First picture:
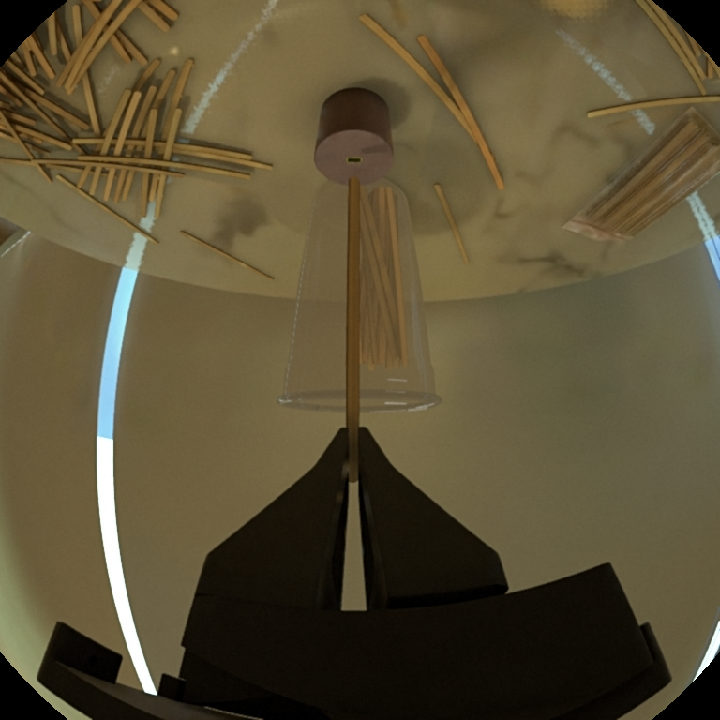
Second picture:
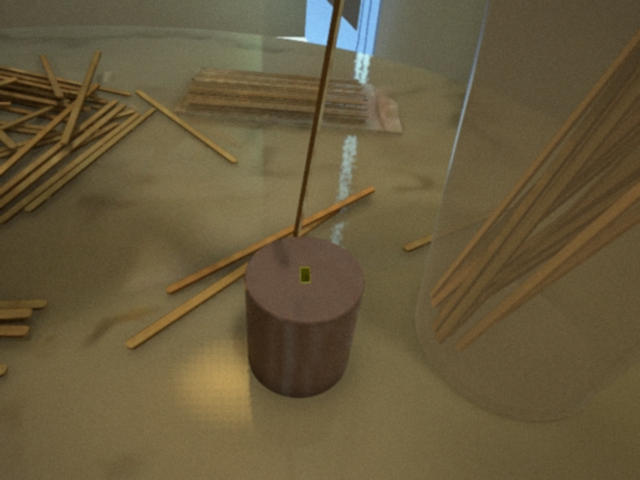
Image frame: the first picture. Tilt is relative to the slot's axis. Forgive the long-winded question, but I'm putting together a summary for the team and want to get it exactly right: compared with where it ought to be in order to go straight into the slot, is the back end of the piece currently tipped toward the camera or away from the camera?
Away
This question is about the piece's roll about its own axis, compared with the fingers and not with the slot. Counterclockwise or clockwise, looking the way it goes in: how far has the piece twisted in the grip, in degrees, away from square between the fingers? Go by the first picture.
clockwise, 19 degrees
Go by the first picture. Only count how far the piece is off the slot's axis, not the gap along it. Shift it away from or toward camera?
Away
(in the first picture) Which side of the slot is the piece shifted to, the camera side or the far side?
The camera side, 4 mm.
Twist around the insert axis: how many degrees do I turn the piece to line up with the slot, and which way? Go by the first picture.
18°, counterclockwise
